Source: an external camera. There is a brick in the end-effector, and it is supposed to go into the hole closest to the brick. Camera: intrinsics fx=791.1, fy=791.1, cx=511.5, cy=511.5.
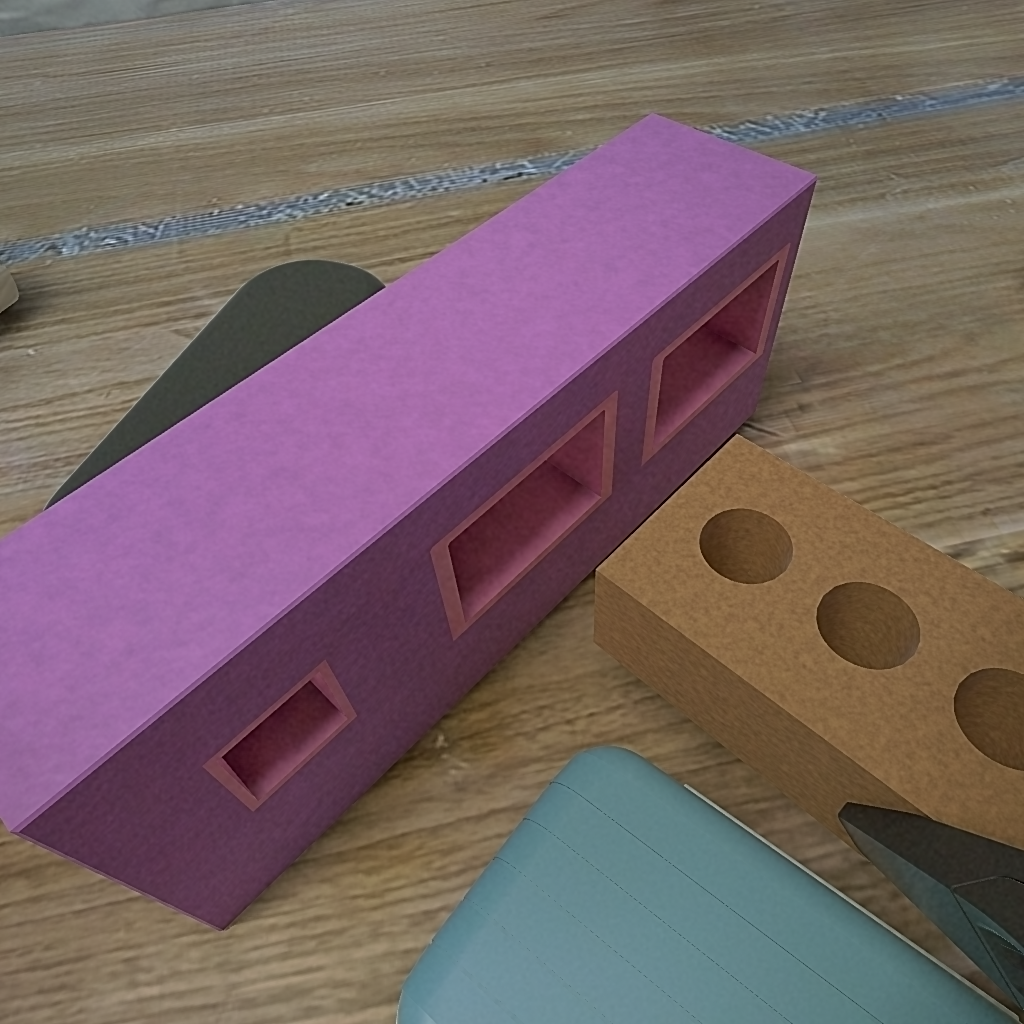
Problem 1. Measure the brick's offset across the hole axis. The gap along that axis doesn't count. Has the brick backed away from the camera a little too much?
Yes

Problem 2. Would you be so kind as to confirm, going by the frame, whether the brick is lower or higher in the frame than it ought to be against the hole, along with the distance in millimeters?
Higher, 14 mm

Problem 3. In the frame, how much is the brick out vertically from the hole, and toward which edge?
14 mm, toward the top edge
